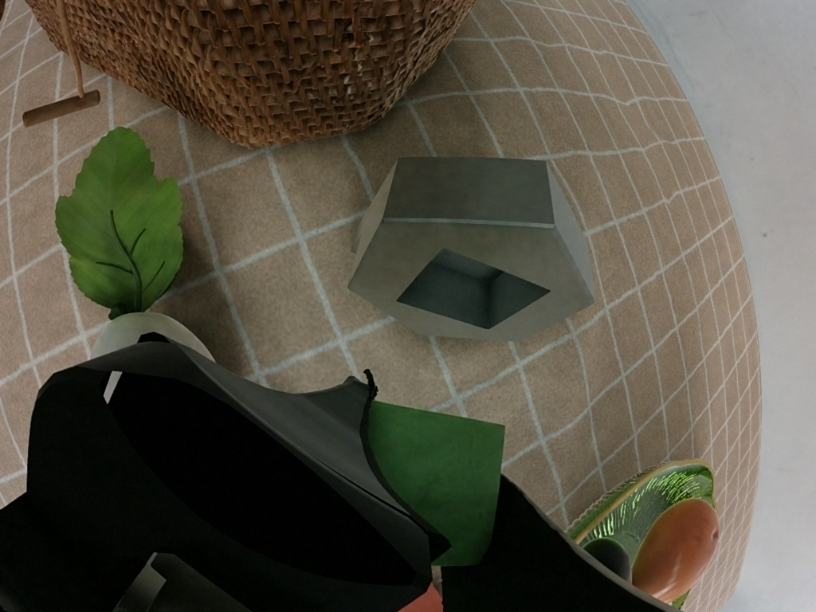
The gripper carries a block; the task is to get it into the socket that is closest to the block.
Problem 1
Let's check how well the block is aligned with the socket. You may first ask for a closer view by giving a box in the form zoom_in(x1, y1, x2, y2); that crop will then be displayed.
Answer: zoom_in(160, 140, 600, 580)
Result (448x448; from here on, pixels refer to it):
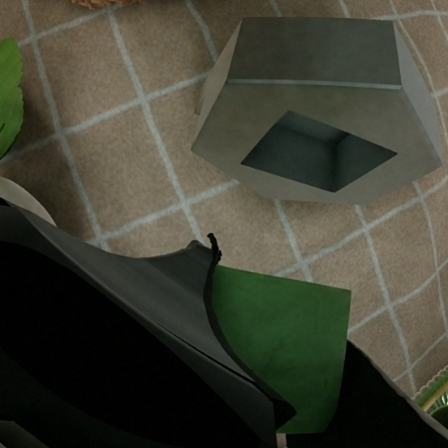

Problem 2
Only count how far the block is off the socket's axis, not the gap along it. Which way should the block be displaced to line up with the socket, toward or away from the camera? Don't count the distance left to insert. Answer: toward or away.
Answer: away

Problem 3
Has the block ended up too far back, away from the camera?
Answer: No

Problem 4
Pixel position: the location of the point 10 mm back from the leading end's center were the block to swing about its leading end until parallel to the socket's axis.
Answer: (249, 320)

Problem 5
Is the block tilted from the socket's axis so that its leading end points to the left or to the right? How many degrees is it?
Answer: 0°

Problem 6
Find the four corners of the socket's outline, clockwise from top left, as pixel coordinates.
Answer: (286, 108), (399, 153), (333, 193), (239, 163)

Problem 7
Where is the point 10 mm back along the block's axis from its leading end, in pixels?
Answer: (249, 320)

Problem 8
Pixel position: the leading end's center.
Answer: (255, 281)

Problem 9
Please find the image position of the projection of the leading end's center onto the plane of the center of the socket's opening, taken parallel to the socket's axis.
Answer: (276, 143)

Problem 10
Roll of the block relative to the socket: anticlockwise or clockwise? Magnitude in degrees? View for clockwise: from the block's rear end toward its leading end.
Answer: 0°

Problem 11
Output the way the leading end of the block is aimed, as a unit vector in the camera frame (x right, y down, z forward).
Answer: [0.15, -0.89, 0.44]

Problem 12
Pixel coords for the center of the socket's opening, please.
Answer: (314, 158)

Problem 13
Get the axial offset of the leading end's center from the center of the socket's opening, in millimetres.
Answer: 40.0
